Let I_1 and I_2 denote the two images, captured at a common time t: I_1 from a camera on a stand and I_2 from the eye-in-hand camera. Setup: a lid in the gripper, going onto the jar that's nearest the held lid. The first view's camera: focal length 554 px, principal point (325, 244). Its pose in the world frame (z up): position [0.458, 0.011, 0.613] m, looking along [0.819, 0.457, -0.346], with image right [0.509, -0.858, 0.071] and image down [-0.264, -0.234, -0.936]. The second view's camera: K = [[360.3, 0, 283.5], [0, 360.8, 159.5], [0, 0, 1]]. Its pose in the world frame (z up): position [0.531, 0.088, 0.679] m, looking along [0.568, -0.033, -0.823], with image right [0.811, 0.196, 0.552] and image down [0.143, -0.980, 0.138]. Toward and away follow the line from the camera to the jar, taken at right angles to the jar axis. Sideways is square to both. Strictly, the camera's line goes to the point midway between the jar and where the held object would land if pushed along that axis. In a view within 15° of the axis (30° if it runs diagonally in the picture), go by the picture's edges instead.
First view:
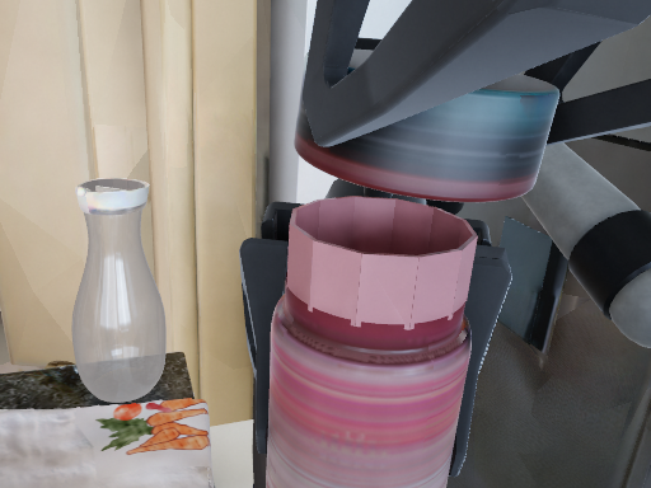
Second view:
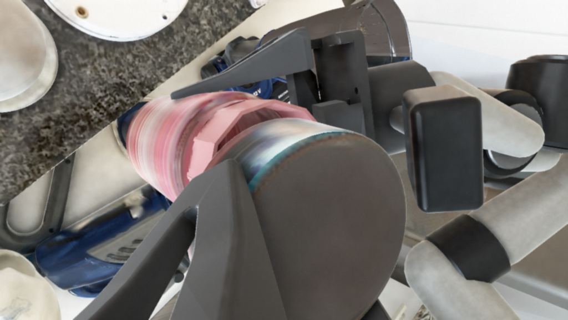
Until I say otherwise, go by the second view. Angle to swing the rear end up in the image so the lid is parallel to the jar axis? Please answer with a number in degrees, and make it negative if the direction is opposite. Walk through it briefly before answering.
Leading end at (281, 215)
20 mm back along its center line: (316, 239)
If it were straight, that would be at (319, 234)
The difference has a component of 6.5 px down in the image
At about 3.56 px/mm, that's 6.5 / 3.56 = 1.8 mm
Its rear end leans asin(1.8 / 20) = 5° that way, so its leading end points up in the image
=> 5

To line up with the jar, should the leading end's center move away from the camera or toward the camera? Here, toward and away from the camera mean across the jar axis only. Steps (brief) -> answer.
The second view: leading end at (281, 215), jar at (277, 174)
The first view: leading end at (411, 162), jar at (381, 221)
Let g be the gap along the axis, d the offset away from the second view's camera, and s the offset downward in the second view
s ≈ 13.3 mm
In the second view it looks 5.2 mm out along the axis: 0.56 g + 0.82 d - 0.07 s = 5.2
In the first view it looks 17.0 mm out along the axis: 0.95 g + 0.24 d - 0.17 s = 17.0
Solving: g = 22.2 mm, d = -7.7 mm
=> Away
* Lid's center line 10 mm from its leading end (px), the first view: (418, 126)
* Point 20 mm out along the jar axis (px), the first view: (388, 157)
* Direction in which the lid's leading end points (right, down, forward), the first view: [-0.13, 0.90, 0.41]
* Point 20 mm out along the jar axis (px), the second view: (308, 183)
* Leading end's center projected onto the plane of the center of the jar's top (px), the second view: (249, 200)
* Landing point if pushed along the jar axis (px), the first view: (401, 237)

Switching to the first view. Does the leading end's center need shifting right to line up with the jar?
No

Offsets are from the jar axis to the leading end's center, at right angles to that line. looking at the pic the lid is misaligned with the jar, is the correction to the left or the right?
to the left
